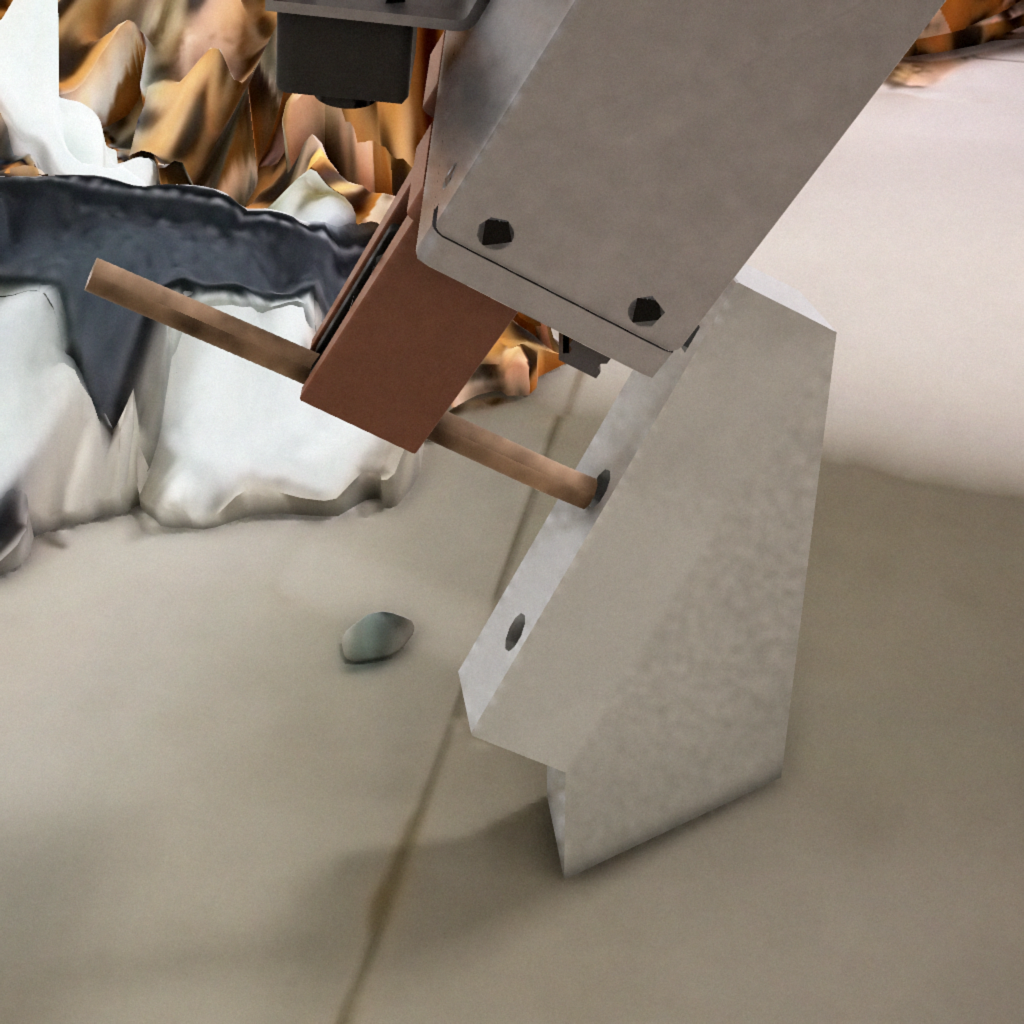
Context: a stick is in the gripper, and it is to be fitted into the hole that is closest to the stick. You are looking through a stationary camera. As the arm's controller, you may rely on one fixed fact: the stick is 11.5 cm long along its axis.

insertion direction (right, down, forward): [0.87, 0.38, 0.30]
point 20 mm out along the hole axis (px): (519,451)
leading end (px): (589,494)
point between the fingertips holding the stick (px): (365,393)
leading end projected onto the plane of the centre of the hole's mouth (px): (593,495)
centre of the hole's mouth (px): (599,488)
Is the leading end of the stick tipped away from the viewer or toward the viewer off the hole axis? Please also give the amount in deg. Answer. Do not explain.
toward, 1 degree
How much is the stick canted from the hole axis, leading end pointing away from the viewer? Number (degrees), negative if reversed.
-1
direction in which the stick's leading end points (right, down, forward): [0.88, 0.38, 0.28]
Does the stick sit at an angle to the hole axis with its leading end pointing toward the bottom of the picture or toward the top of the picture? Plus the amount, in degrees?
up, 1 degree
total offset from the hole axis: 2.6 mm
